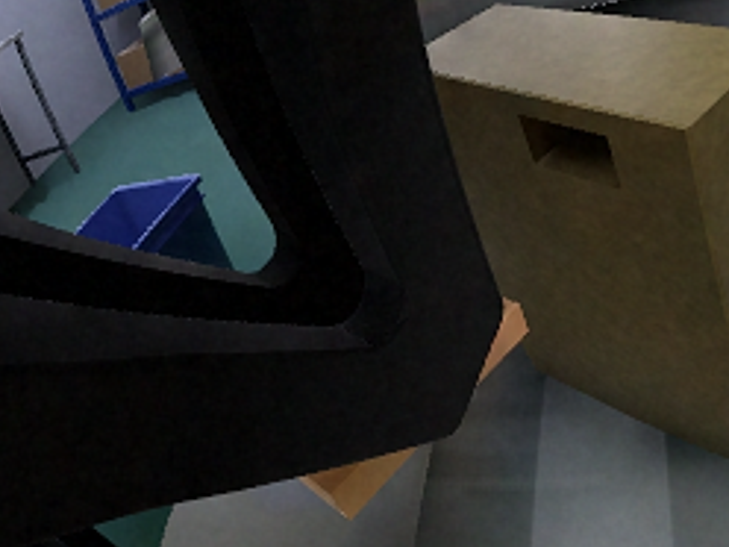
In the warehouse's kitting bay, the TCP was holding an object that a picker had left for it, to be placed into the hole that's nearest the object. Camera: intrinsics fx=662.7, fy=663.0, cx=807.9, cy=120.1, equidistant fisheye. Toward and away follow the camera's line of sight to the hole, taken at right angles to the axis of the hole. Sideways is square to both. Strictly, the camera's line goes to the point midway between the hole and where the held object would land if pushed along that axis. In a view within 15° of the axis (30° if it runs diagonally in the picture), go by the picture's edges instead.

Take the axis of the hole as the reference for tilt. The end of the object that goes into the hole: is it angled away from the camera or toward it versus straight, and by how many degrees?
Away from the camera, 10.6°
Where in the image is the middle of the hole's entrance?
(567, 151)
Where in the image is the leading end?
(485, 303)
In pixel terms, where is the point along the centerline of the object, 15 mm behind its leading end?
(394, 390)
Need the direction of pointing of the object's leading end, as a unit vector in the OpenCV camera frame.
[0.31, -0.39, 0.87]
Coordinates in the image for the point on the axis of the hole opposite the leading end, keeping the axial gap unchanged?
(450, 254)
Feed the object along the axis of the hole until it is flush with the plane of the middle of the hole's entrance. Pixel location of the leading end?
(594, 197)
